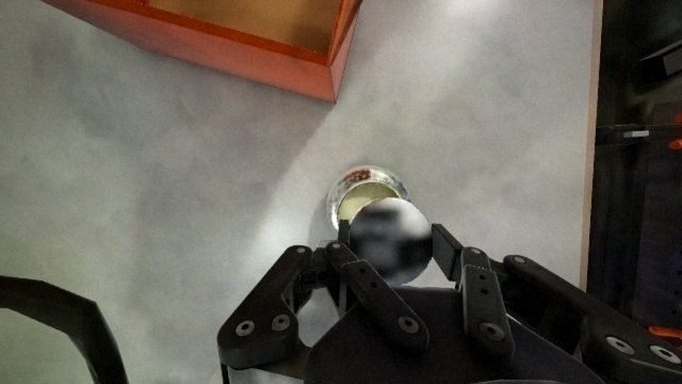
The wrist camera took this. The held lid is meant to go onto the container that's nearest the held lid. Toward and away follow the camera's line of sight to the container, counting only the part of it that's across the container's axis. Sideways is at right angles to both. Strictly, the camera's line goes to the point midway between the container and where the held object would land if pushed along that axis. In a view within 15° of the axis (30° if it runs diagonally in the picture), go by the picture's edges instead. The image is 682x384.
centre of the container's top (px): (372, 217)
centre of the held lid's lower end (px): (387, 238)
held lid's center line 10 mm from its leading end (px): (389, 240)
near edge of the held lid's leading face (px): (368, 202)
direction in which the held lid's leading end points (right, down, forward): [0.02, 0.07, 1.00]
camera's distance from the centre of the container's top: 18.1 cm
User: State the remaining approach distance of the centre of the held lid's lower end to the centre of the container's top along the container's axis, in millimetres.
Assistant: Unclear from this far: roughly 3 to 22 mm. A closer look would help.
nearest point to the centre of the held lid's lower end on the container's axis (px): (374, 222)
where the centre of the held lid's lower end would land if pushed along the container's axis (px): (384, 233)
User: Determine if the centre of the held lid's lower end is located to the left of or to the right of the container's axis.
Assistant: right
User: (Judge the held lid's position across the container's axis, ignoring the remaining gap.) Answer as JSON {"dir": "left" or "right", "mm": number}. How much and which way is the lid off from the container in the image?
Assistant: {"dir": "right", "mm": 2.9}
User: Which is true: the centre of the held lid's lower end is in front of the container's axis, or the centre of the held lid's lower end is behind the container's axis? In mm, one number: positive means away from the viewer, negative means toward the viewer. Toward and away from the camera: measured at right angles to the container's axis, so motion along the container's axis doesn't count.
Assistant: +16.3
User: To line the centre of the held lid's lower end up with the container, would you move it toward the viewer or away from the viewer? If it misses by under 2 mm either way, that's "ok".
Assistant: toward
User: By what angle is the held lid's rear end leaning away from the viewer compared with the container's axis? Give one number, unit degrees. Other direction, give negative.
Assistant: -13
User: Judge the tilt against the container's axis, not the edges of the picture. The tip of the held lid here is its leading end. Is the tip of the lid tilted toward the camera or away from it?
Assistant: away
